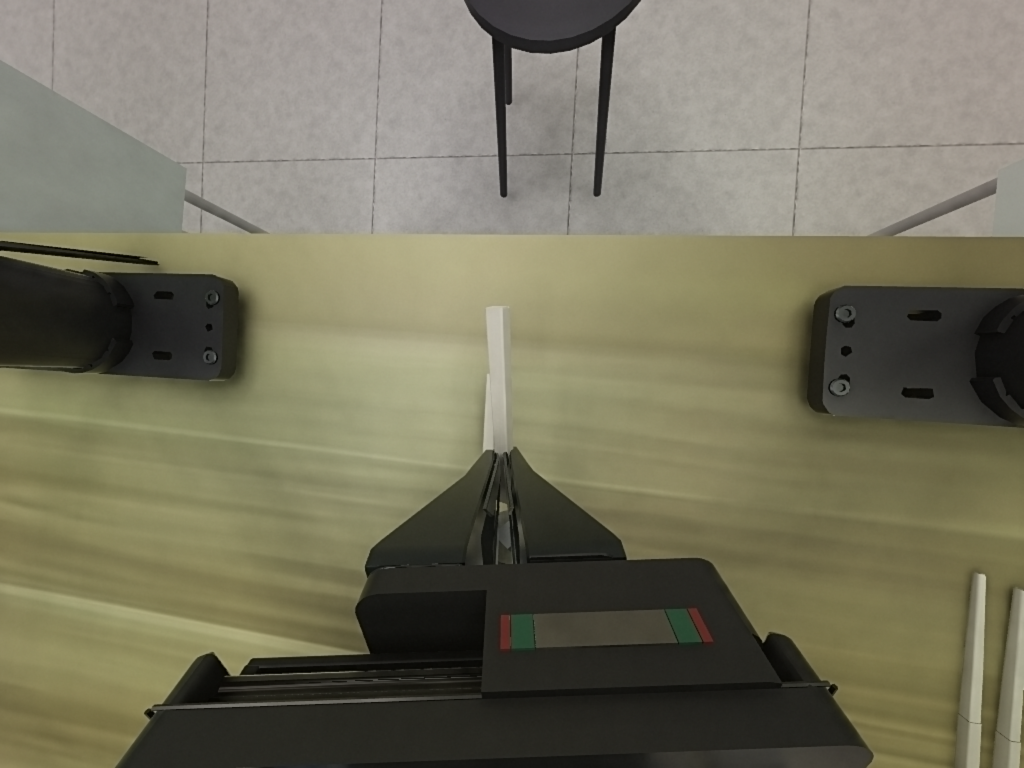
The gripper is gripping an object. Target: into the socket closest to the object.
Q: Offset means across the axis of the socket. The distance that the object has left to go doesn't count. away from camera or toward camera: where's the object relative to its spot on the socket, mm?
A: away from camera, 10.8 mm

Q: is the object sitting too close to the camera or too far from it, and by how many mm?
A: too far from the camera, 10.8 mm

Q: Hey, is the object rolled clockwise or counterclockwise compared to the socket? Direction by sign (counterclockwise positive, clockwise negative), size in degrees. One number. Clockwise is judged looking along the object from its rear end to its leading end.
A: 19

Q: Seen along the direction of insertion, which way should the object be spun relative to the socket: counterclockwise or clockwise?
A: It should be spun clockwise.

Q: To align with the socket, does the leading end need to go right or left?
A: right

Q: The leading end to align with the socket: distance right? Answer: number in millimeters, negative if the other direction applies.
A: 1.9

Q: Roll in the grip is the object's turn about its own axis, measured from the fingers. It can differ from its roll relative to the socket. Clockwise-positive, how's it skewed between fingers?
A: +28°

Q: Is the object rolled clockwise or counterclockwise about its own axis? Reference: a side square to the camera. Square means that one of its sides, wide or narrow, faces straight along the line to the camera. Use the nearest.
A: clockwise

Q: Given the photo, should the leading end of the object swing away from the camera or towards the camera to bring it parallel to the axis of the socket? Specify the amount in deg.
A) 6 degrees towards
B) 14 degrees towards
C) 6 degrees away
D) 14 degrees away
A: D

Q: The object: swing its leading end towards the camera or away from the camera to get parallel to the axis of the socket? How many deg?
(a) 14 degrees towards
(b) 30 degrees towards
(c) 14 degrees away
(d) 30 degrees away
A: c

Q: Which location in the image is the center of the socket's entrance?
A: [511, 534]

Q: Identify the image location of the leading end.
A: [506, 499]

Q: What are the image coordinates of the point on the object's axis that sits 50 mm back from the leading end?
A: [501, 397]

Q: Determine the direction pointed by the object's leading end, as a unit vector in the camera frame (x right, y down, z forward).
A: [0.03, 0.94, 0.33]

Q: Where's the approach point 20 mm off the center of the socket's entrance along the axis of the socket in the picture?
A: [510, 507]

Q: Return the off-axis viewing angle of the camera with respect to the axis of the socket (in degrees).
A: 31 degrees

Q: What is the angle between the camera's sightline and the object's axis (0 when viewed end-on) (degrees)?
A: 51 degrees

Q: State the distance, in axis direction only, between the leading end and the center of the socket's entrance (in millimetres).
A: 10.5 mm

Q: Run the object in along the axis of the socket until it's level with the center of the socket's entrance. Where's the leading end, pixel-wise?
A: [506, 513]

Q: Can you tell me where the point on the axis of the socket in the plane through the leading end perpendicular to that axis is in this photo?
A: [511, 520]
